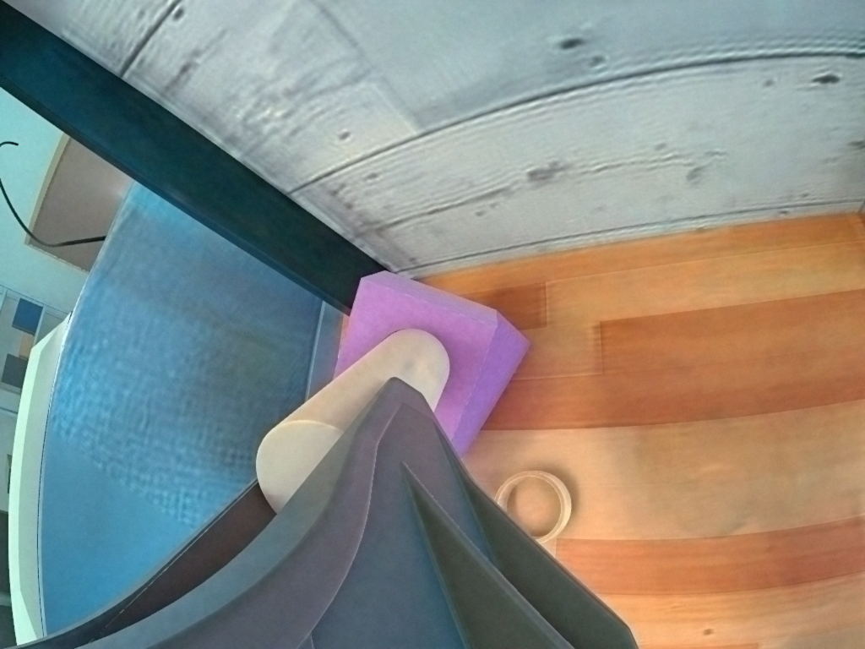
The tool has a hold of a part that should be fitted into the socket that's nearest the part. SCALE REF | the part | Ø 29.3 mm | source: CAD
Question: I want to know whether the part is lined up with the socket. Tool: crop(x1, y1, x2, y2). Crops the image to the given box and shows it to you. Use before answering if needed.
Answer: crop(340, 280, 500, 440)
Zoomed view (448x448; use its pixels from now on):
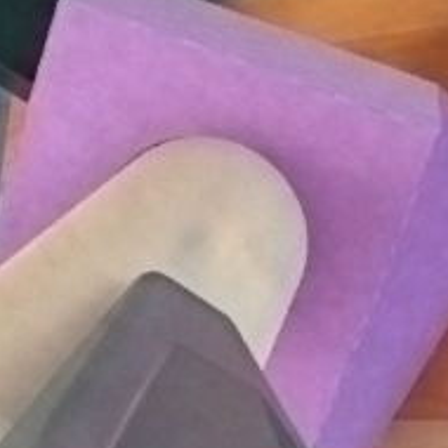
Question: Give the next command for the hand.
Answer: Shift the part 0.001 m left and 0.001 m down in the image. Then push it straight in.
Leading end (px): (204, 237)
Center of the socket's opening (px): (198, 240)
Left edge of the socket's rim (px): (95, 235)
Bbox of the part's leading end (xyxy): [105, 135, 308, 335]
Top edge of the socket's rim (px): (196, 136)
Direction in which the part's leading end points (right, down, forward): [0.16, -0.18, 0.97]
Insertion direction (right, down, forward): [0.14, -0.20, 0.97]
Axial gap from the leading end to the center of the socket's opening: 0.002 m
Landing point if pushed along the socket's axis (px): (207, 233)
